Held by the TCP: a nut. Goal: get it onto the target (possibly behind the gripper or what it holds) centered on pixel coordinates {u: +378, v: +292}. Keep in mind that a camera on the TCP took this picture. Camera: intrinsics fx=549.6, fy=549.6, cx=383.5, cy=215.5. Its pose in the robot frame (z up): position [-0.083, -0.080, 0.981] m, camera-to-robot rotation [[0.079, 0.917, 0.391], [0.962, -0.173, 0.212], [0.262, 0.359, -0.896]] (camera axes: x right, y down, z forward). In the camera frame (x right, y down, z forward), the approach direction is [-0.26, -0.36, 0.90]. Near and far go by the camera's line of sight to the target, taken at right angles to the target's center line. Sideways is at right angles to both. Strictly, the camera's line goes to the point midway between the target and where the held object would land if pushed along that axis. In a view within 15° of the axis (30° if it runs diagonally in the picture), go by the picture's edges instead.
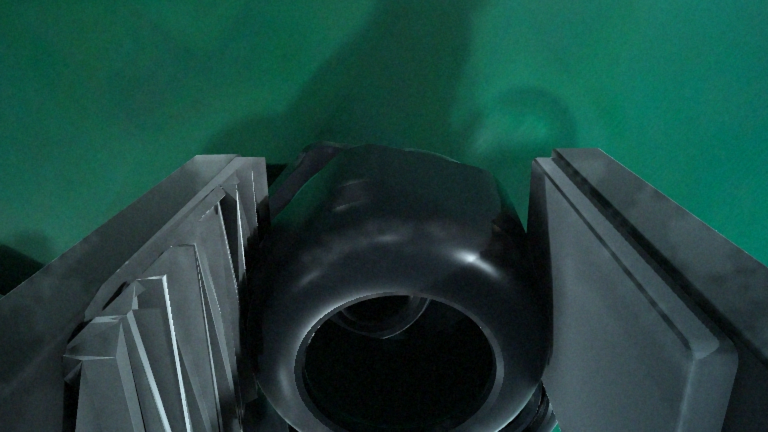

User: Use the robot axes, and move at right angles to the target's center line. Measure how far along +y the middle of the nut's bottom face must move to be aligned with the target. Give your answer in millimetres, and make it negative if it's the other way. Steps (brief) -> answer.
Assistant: Move right ≈ -5.7 mm, along [-0.37, 0.93, 0.00]
Move farther from the camera ≈ 10.2 mm, along [0.93, 0.37, 0.00]
y: -5.7 × 0.93 + 10.2 × 0.37 = -1.5 mm
Answer: -1.5

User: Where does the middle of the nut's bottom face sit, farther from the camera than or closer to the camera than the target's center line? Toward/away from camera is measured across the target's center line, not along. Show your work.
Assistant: Leading end at [395, 257], target at [378, 292]
Gap along the axis ≈ 9.3 mm
Pushed straight on, it lands at [381, 234]
Its miss has a component of 48.8 px closer to the camera
Scale that way ≈ 4.8 px/mm
Offset = 48.8 / 4.8 = 10.2 mm
Answer: closer

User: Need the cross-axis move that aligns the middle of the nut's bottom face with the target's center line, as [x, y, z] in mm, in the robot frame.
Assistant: [11.5, -1.5, 0.0]

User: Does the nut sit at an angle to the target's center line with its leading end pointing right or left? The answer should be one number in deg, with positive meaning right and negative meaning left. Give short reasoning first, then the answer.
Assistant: Leading end at [395, 257]
20 mm back along its center line: [397, 339]
If it were straight, that would be at [439, 323]
The difference has a component of 44.4 px left
At about 7.77 px/mm, that's 44.4 / 7.77 = 5.7 mm
Its rear end leans asin(5.7 / 20) = 17° that way, so its leading end points right
Answer: 17

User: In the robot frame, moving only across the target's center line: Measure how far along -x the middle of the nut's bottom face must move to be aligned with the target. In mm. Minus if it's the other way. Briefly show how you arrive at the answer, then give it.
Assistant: Move right ≈ -5.7 mm, along [-0.37, 0.93, 0.00]
Move farther from the camera ≈ 10.2 mm, along [0.93, 0.37, 0.00]
x: -5.7 × -0.37 + 10.2 × 0.93 = 11.6 mm
Answer: -11.6

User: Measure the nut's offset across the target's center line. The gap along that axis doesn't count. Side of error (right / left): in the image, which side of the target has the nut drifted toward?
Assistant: Right

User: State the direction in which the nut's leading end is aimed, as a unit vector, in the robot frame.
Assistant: [-0.08, 0.27, -0.96]

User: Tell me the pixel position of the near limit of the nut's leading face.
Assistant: [340, 157]

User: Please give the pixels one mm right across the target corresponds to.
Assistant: 5.4

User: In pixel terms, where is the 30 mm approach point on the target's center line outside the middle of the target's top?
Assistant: [434, 400]

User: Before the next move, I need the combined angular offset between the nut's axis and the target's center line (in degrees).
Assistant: 17°
